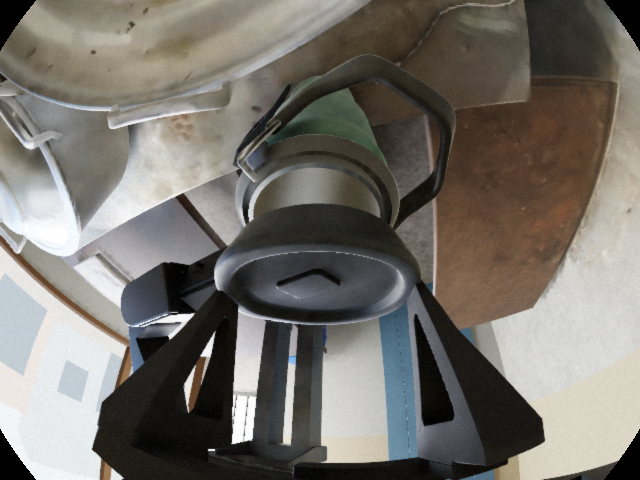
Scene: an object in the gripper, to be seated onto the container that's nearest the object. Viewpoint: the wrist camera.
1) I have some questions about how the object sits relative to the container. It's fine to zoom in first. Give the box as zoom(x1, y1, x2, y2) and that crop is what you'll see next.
zoom(130, 100, 400, 370)
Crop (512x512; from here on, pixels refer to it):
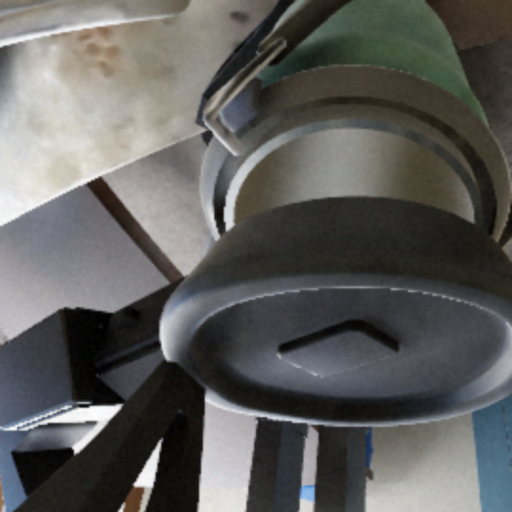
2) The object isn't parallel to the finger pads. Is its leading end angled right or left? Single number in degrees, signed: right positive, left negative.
0
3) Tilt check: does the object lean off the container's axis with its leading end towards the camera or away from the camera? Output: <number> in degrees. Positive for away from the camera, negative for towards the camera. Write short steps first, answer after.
If it were straight, the object would be seen about 51° from end-on
It's seen about 60° from end-on
Its back end leans 60 - 51 = 9° away from the camera, so its leading end points towards the camera
Answer: -9
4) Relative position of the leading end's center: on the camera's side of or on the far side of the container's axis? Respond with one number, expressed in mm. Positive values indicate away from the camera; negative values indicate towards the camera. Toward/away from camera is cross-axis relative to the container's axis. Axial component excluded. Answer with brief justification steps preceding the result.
Leading end at (350, 301), container at (353, 234)
Gap along the axis ≈ 19.6 mm
Pushed straight on, it lands at (352, 244)
Its miss has a component of 10.3 px away from the camera
Scale that way ≈ 2.71 px/mm
Offset = 10.3 / 2.71 = 3.8 mm
Answer: 3.8
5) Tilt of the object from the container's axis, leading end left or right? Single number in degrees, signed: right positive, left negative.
-1
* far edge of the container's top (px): (349, 314)
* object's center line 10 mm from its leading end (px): (349, 338)
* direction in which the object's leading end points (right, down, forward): [0.01, -0.82, 0.57]
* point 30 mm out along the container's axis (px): (349, 326)
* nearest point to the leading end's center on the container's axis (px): (350, 291)
